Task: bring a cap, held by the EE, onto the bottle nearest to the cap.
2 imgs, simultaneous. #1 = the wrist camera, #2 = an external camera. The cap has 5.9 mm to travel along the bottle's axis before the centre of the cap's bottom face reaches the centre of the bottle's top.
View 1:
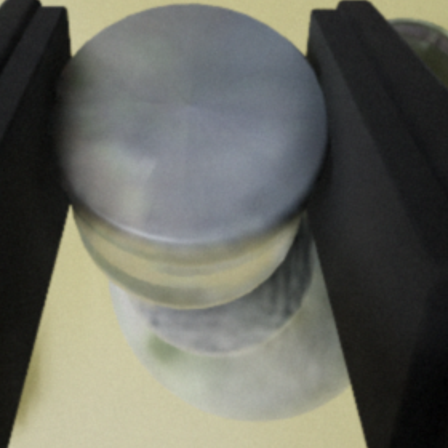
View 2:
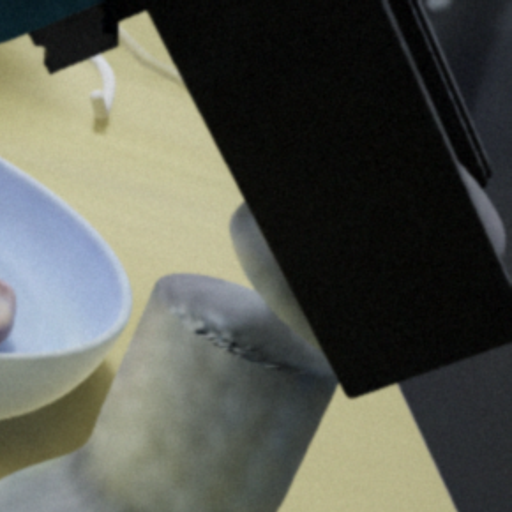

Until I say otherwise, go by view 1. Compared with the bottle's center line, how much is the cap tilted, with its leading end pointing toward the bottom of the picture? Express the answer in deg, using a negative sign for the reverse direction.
16
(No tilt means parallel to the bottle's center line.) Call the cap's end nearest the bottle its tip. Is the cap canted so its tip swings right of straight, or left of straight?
Left
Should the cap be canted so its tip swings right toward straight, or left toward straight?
Right
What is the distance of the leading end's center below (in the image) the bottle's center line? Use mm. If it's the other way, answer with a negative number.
-6
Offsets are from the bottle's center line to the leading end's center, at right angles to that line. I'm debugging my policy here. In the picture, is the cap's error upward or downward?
Upward
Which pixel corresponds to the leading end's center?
(187, 195)
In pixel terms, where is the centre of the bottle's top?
(214, 247)
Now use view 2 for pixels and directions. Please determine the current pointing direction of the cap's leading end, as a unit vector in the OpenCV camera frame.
[-0.58, 0.66, 0.48]
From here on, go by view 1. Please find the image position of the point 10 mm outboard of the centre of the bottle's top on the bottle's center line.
(203, 243)
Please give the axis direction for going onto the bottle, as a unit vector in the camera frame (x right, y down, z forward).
[0.16, 0.31, 0.94]
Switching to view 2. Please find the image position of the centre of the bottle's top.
(250, 324)
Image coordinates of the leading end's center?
(309, 292)
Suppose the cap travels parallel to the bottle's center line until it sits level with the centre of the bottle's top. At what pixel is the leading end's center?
(291, 331)
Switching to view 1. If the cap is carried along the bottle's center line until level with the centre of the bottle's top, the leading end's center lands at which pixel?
(195, 200)
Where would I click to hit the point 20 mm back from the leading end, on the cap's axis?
(189, 117)
